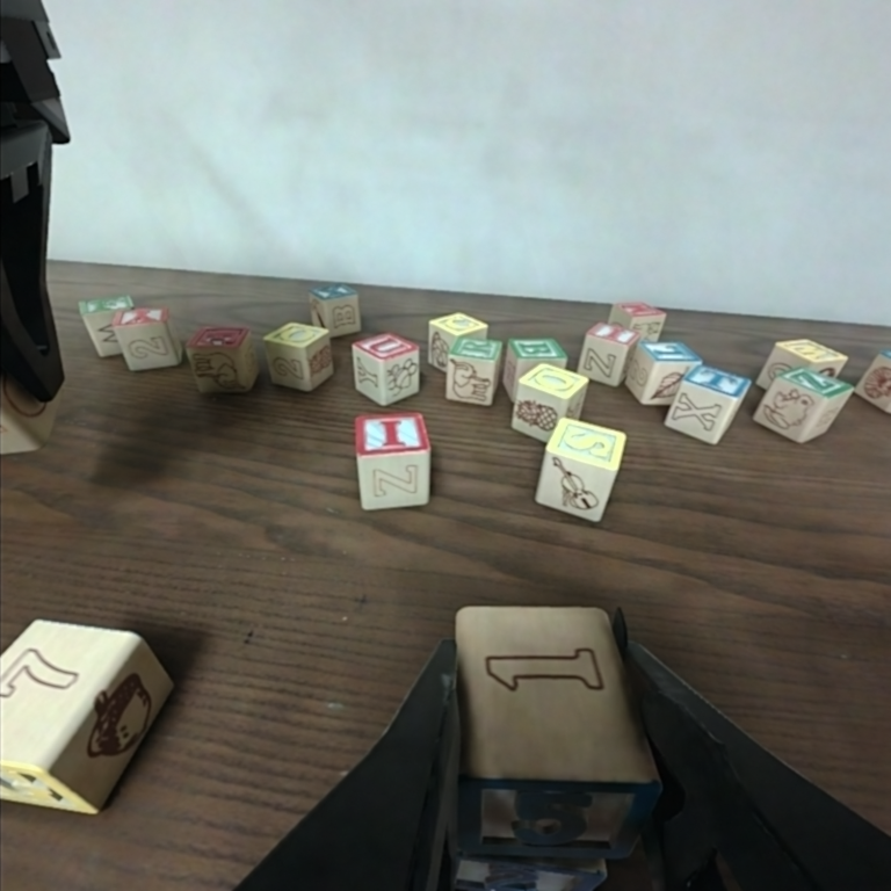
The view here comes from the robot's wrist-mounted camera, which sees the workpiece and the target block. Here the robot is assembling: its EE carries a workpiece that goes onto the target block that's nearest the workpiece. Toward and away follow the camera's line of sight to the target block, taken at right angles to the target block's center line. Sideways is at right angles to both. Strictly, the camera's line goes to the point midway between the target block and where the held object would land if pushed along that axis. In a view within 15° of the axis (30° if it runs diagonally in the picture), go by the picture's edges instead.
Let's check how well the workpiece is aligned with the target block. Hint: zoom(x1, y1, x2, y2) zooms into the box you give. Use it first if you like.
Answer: zoom(410, 591, 710, 891)
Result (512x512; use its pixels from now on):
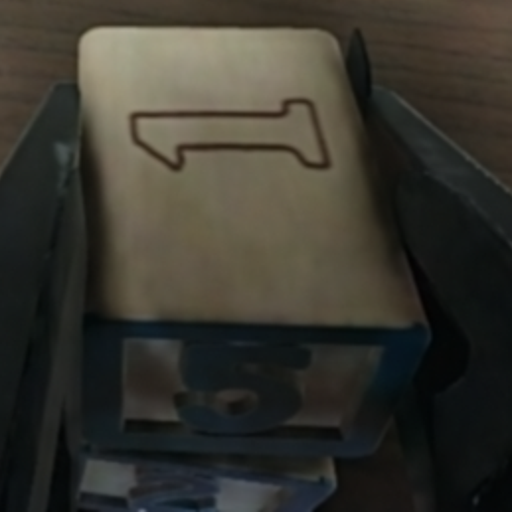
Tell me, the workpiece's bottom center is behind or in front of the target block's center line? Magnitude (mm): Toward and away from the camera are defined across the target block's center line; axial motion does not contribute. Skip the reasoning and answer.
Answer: Behind, 0.4 mm
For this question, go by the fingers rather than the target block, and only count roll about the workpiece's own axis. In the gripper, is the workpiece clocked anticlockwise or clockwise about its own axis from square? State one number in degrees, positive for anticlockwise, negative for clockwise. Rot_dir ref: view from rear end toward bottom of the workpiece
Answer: 2
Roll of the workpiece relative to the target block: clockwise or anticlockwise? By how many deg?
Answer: Anticlockwise, 3°
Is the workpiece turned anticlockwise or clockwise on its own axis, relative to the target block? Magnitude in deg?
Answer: Anticlockwise, 3°
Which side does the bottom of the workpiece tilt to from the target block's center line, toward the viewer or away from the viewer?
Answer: Toward
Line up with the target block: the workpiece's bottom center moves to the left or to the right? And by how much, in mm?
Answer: Left, 0.6 mm
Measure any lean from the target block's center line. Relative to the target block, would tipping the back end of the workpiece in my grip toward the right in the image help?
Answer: Yes
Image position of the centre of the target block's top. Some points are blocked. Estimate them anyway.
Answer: (197, 303)
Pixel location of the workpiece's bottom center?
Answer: (207, 291)
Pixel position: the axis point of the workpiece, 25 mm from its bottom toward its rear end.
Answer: (223, 177)
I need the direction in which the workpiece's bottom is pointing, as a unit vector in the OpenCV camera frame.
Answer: [0.04, 0.85, 0.52]
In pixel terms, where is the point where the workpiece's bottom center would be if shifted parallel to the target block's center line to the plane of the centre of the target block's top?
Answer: (202, 303)
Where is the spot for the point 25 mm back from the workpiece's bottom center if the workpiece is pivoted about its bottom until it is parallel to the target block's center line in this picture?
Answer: (246, 199)
